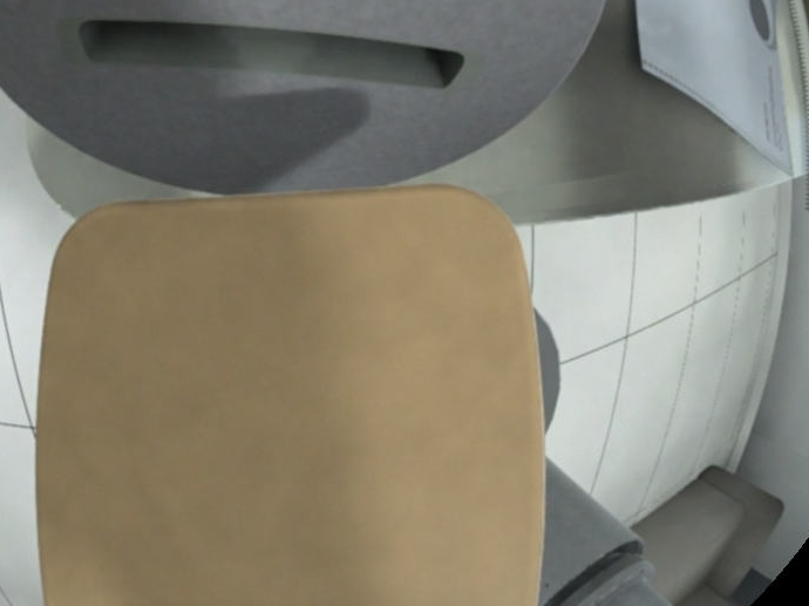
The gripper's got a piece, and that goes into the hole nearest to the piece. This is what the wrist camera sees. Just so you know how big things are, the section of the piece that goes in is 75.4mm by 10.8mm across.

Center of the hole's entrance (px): [275, 51]
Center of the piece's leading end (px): [273, 200]
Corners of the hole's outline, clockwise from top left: [75, 19], [470, 53], [447, 89], [87, 62]
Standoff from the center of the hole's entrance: 29.1 mm
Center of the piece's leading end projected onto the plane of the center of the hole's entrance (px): [274, 63]

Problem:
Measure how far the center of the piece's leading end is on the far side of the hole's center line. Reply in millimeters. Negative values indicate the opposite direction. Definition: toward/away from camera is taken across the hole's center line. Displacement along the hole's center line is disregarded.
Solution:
3.4

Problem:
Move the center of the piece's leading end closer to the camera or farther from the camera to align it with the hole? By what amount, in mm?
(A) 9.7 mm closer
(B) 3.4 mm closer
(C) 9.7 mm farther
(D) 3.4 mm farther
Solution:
B

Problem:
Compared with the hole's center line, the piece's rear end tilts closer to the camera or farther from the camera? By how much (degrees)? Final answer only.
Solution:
Farther, 3°

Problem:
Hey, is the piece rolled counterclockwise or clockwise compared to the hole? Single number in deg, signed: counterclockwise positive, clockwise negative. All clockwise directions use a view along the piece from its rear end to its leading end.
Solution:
16

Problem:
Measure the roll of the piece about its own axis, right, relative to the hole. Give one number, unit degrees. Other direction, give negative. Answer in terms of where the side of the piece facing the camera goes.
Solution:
-16

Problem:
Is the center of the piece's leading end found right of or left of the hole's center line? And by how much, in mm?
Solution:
Left, 0.1 mm
